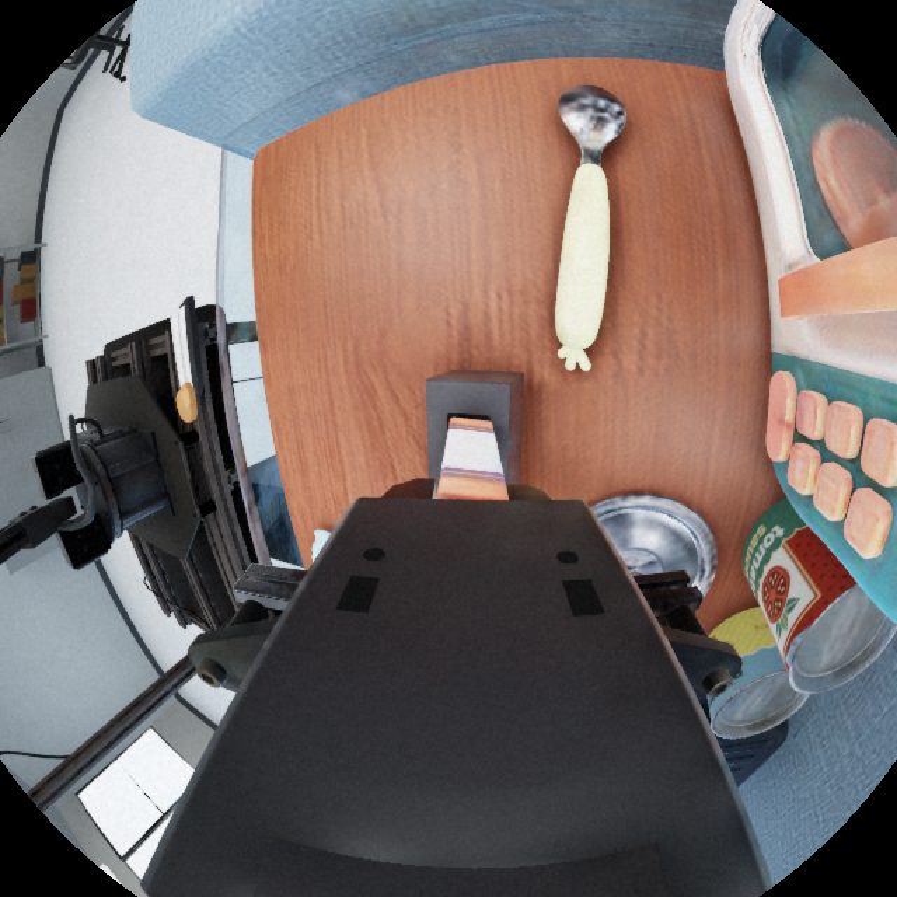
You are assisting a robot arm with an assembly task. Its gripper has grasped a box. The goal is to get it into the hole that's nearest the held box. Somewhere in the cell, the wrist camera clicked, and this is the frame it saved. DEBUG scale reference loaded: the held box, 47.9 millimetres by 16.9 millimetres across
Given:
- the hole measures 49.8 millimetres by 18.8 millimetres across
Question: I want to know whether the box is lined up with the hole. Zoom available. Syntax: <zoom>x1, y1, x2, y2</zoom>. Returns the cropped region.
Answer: <zoom>370, 390, 550, 570</zoom>
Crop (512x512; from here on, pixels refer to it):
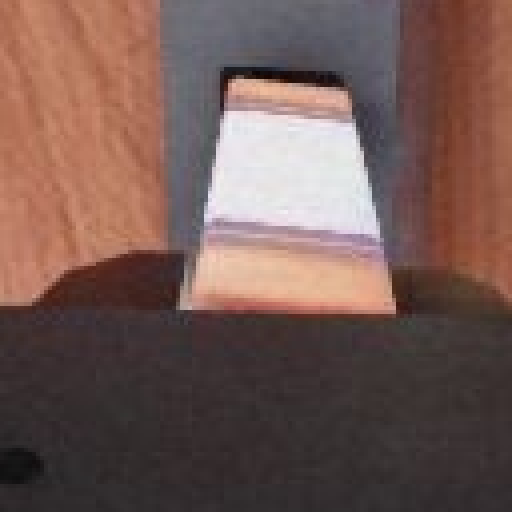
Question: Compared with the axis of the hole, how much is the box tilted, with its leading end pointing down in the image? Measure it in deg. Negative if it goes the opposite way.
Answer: 0
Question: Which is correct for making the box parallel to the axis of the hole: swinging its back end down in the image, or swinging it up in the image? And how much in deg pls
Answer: 0°
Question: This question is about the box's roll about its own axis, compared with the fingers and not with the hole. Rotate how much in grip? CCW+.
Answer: +6°
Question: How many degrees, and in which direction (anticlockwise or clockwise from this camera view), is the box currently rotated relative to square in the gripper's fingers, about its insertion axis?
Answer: 6°, clockwise
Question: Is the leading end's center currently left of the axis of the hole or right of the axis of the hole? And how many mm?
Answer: Left, 0.4 mm
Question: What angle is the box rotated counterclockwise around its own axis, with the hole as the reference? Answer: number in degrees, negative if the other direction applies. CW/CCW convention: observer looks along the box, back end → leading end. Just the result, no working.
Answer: -7
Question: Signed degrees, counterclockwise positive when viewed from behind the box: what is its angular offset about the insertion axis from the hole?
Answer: -7
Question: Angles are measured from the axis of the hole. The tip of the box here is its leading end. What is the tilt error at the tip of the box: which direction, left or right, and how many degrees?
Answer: Left, 17°
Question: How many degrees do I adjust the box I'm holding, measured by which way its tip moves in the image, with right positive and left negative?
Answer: 17°
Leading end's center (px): (270, 236)
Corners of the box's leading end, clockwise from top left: (230, 75), (349, 88), (306, 380), (199, 368)
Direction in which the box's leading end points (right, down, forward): [0.05, -0.33, 0.94]
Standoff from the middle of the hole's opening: 4.1 mm
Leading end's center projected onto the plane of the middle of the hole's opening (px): (278, 226)
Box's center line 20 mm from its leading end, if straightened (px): (225, 291)
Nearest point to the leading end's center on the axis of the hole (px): (273, 239)
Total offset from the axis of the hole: 0.5 mm
